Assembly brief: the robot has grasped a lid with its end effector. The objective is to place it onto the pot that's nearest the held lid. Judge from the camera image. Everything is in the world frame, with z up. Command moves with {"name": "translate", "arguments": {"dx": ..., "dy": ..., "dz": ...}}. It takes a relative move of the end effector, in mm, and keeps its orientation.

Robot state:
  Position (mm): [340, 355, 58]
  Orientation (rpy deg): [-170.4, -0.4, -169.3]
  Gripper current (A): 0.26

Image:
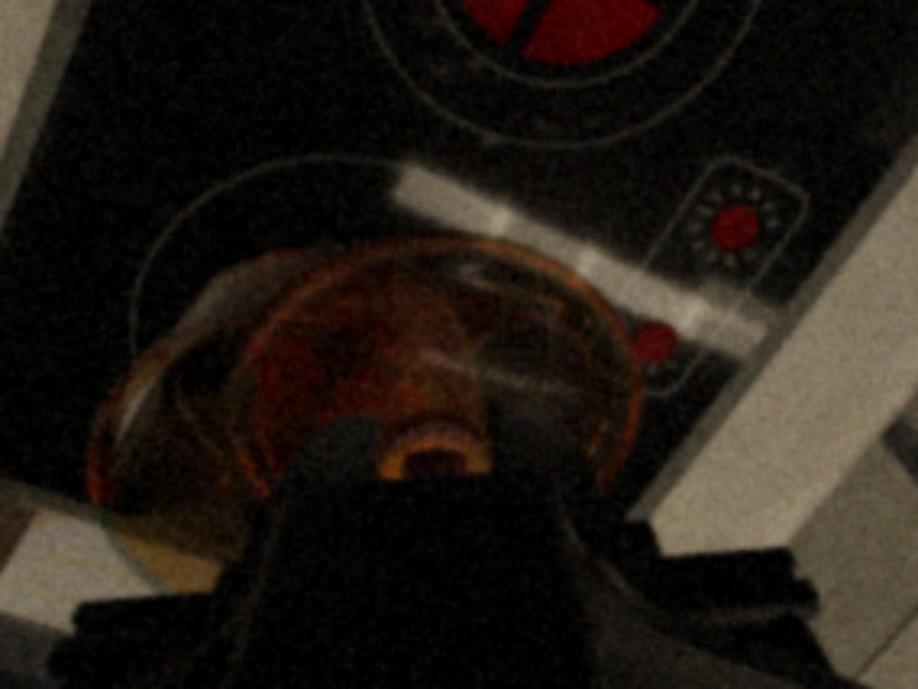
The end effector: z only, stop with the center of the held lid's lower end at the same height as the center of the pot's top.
{"name": "translate", "arguments": {"dx": 0, "dy": 0, "dz": -5}}
